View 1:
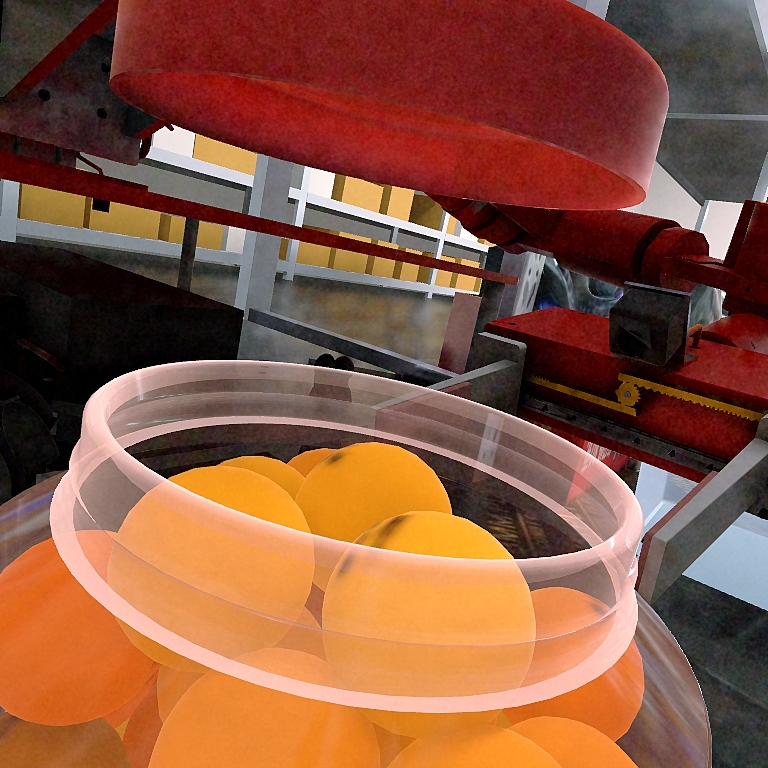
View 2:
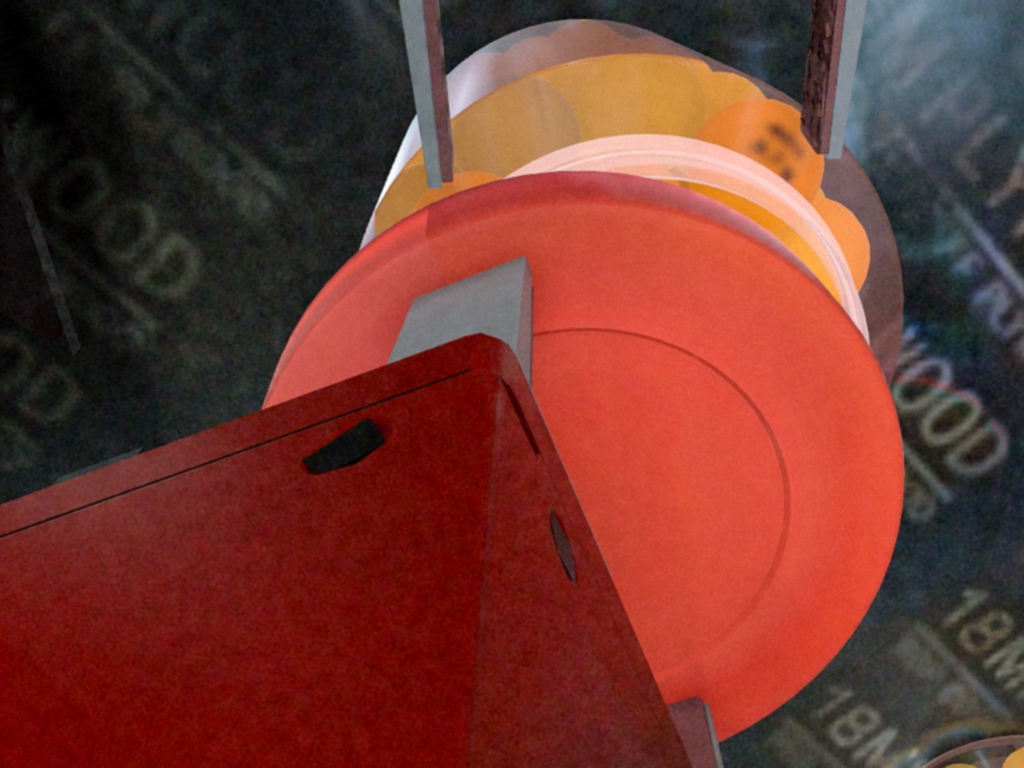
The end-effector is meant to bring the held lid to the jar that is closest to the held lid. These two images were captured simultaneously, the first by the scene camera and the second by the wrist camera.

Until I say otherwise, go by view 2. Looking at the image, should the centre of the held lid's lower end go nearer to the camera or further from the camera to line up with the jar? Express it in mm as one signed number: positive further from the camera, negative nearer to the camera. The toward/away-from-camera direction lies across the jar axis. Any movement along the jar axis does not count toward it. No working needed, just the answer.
+15

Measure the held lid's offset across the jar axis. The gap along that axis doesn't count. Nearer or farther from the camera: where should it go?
farther

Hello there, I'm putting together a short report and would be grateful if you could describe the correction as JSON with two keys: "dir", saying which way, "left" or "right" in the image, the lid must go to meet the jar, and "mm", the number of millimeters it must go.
{"dir": "right", "mm": 22}

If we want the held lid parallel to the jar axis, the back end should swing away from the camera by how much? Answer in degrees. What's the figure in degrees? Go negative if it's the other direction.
-1

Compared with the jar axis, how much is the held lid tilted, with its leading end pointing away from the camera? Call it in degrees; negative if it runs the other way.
-1
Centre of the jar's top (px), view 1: (372, 427)
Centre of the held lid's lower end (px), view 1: (383, 158)
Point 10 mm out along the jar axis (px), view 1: (381, 386)
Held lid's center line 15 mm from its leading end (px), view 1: (394, 95)
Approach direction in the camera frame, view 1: [-0.20, 0.96, 0.21]
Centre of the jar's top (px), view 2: (643, 393)
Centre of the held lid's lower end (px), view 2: (568, 474)
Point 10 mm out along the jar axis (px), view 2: (648, 408)
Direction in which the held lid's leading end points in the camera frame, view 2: [-0.03, -0.40, 0.92]
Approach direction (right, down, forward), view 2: [-0.03, -0.38, 0.92]
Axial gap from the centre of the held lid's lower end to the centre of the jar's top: 63 mm
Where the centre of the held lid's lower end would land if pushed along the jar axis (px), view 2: (550, 364)
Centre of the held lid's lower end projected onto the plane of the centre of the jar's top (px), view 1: (337, 394)

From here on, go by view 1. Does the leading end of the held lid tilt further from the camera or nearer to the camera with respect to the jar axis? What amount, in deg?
Further, 1 deg
